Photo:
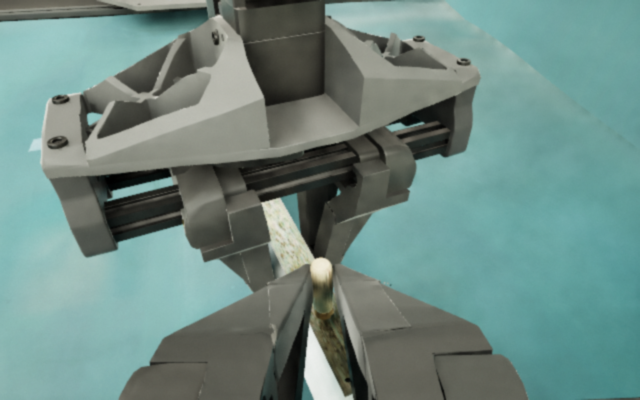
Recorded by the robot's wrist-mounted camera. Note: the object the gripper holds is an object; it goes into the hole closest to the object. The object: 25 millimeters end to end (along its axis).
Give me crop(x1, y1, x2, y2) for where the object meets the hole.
crop(270, 230, 380, 340)
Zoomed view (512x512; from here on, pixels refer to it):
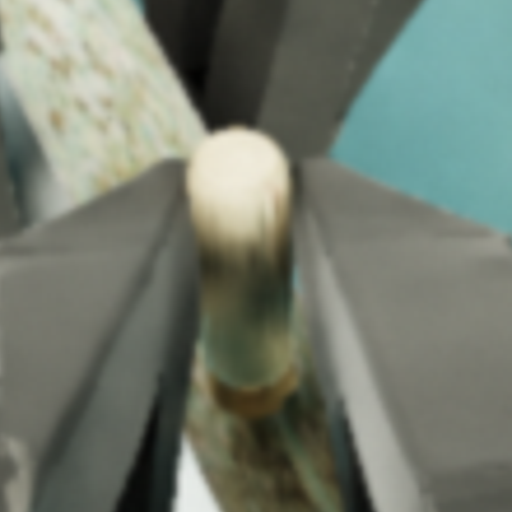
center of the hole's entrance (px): (251, 376)
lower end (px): (249, 361)
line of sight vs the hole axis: 34.5°
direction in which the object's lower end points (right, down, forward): [0.05, 0.80, 0.60]
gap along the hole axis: 5.7 mm
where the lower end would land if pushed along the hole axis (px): (247, 400)
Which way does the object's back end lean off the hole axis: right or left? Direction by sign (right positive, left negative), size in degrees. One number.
-4.0
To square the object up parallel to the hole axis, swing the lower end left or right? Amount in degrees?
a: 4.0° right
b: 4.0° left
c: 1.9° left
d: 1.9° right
b
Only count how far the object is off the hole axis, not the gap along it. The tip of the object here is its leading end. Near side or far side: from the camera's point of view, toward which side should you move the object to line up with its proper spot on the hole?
Far side
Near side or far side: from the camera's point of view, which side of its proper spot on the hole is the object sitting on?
Near side
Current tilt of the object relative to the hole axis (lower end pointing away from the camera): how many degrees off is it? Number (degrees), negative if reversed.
-4.3
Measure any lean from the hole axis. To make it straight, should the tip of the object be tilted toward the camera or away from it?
The tip should be tilted 4.3° away from the camera.
